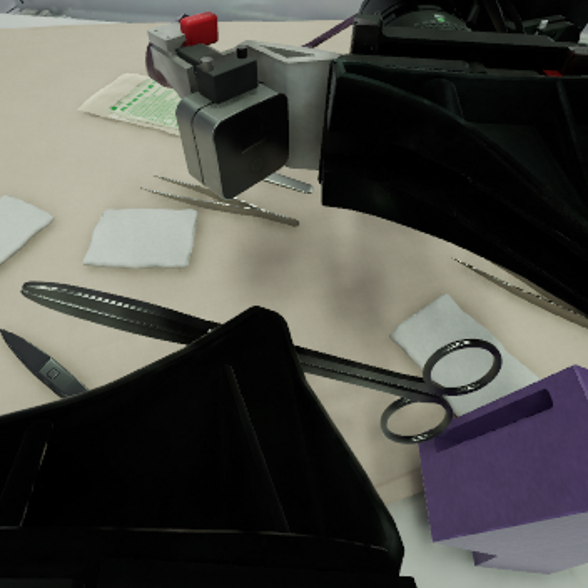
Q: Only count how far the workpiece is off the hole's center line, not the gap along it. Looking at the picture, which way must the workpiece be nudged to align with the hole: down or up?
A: Down
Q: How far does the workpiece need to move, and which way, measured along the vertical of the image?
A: 5.4 mm toward the bottom
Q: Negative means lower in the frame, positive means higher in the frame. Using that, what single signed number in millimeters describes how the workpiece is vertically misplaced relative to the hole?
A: +5.4 mm
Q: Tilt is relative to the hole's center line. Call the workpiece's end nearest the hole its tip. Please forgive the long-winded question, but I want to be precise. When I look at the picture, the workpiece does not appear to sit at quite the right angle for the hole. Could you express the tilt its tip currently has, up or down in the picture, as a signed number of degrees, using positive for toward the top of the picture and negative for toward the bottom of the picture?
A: +2°
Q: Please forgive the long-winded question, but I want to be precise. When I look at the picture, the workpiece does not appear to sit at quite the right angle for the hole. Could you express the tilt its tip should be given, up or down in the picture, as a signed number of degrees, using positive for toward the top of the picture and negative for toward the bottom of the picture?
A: -2°
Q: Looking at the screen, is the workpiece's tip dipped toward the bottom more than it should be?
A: No
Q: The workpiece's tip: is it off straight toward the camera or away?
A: Away, by 3°.
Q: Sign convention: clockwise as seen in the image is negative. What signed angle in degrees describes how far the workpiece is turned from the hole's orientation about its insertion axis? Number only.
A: 18
